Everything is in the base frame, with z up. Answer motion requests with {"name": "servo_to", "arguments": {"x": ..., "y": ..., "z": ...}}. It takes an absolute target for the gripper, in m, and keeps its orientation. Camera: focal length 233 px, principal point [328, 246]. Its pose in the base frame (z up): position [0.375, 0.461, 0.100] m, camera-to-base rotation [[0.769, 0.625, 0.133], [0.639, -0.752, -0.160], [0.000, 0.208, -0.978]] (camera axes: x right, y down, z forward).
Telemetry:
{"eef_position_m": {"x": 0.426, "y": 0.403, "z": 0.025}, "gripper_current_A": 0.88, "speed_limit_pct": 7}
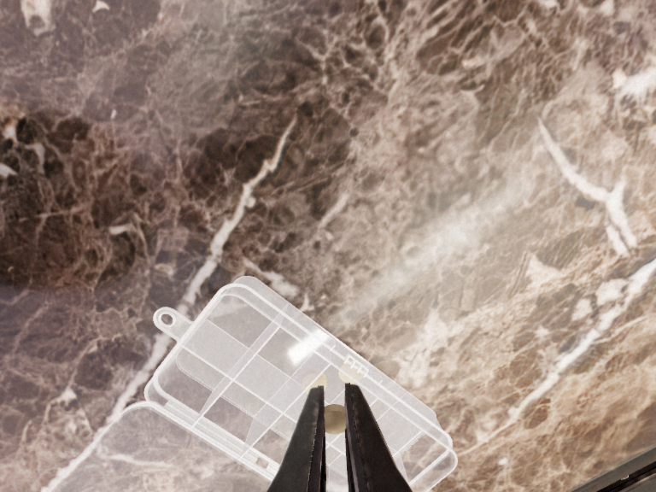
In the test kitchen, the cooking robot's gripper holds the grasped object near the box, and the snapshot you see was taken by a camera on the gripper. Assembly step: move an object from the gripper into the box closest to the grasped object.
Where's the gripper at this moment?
{"x": 0.426, "y": 0.403, "z": 0.025}
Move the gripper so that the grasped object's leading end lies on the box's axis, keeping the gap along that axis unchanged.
{"name": "servo_to", "arguments": {"x": 0.425, "y": 0.402, "z": 0.025}}
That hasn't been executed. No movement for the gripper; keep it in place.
{"name": "servo_to", "arguments": {"x": 0.426, "y": 0.403, "z": 0.025}}
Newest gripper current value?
0.88 A
